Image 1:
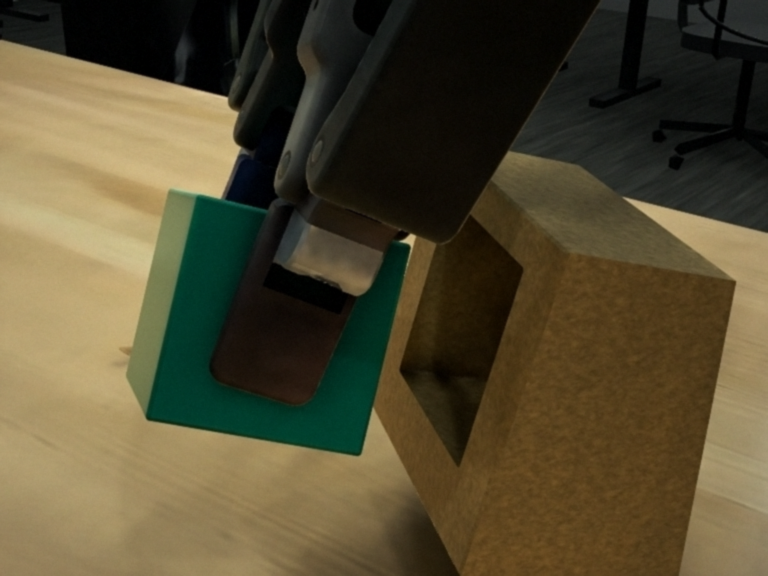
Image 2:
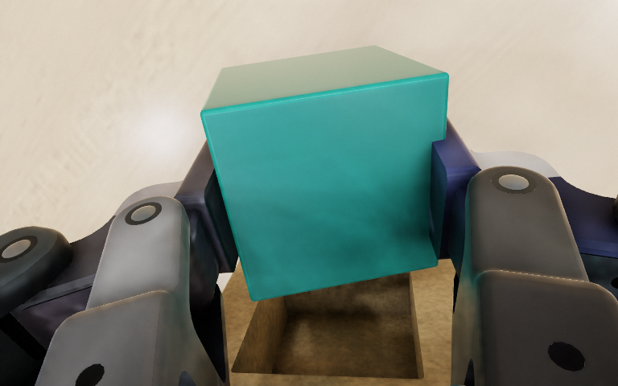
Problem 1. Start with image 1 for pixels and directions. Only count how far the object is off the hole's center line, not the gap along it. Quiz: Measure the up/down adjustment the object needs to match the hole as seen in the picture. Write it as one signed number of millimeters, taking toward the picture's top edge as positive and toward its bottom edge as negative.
+5.3 mm

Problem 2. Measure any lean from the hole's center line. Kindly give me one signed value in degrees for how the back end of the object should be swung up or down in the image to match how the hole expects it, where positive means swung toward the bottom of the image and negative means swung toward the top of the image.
+4°

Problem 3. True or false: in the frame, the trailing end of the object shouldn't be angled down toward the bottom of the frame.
False

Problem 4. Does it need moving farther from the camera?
No.
